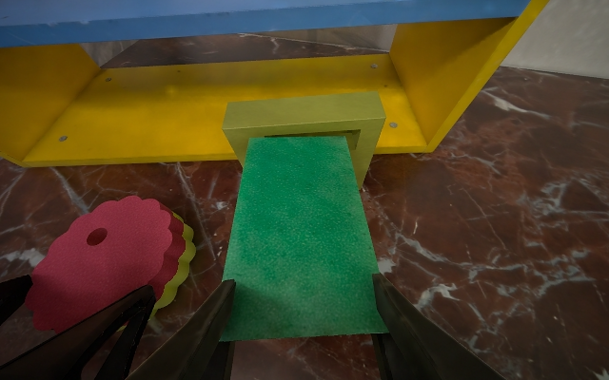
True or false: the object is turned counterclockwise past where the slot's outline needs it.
False

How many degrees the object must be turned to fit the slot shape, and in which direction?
4° counterclockwise

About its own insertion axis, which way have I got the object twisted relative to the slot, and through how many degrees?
Clockwise, through 4 degrees.

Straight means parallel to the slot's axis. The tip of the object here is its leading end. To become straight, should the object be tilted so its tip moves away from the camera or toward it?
It should be tilted so its tip moves toward the camera.

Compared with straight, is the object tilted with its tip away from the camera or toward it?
It's tilted with its tip away from the camera.

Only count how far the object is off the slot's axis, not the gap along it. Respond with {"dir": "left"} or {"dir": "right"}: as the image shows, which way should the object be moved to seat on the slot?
{"dir": "right"}

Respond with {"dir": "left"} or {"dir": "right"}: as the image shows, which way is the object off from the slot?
{"dir": "left"}
